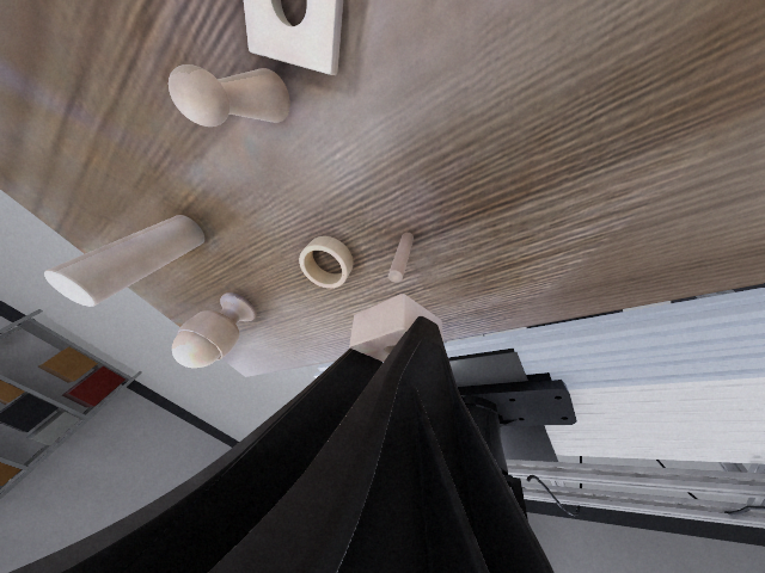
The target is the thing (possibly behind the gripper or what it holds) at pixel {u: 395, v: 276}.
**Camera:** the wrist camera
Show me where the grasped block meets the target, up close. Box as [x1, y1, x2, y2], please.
[330, 250, 460, 380]
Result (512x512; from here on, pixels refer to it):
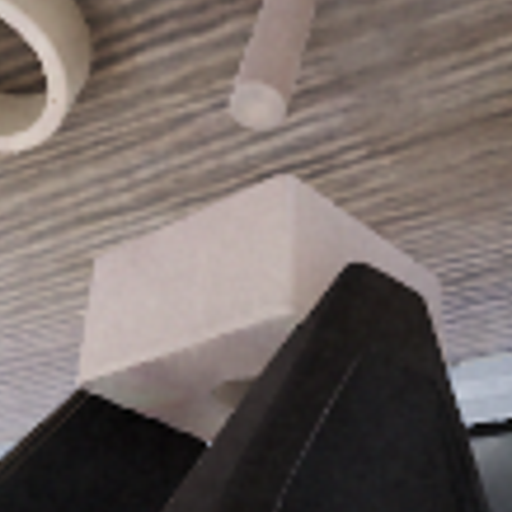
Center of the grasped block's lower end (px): x=266, y=269
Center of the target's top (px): x=257, y=107
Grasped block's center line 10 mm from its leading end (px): x=263, y=349
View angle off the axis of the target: 37.2°
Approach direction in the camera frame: [0.22, -0.61, 0.76]
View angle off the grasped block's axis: 61.2°
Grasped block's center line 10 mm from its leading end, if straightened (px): x=249, y=334
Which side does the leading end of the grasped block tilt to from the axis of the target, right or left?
Left
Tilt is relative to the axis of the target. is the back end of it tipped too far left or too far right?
right
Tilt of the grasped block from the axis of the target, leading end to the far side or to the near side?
Near side
